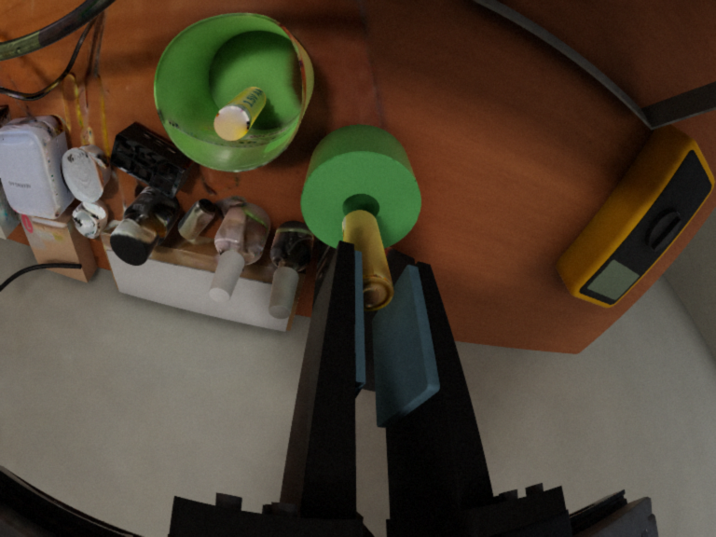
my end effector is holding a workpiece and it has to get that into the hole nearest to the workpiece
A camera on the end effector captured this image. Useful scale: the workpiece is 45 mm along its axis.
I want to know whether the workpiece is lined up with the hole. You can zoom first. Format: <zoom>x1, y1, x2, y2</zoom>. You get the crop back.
<zoom>240, 130, 450, 340</zoom>
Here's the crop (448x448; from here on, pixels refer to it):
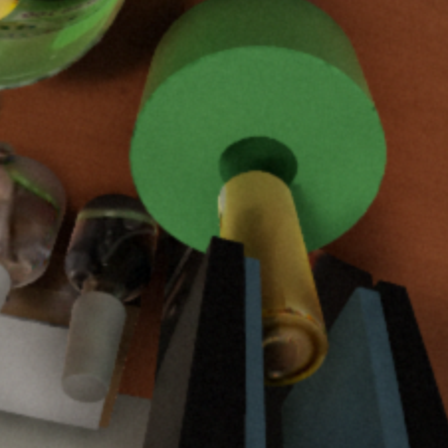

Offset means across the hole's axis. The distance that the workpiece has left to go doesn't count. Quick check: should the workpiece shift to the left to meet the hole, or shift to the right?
It should shift to the right.

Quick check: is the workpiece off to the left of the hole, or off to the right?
It's off to the left.

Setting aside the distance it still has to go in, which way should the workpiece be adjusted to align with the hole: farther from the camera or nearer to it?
Farther

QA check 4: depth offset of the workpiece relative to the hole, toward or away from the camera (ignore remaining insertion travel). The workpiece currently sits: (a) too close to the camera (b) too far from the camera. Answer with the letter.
a

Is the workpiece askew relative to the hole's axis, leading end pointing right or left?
left

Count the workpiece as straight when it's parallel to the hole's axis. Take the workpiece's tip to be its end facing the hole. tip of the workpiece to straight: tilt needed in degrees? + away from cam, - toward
-8°

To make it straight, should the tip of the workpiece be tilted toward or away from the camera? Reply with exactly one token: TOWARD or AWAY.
TOWARD

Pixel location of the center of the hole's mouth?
[258, 166]

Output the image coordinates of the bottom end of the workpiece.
[255, 199]

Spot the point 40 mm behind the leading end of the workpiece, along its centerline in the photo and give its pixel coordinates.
[274, 330]

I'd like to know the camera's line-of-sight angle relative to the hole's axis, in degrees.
33°

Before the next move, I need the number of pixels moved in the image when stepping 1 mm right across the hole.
4.6

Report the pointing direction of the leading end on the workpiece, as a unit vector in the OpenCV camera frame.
[-0.06, -0.58, 0.81]

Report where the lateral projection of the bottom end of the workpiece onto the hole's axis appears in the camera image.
[260, 215]

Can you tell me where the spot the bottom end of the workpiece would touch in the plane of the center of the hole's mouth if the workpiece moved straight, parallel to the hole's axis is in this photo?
[253, 151]
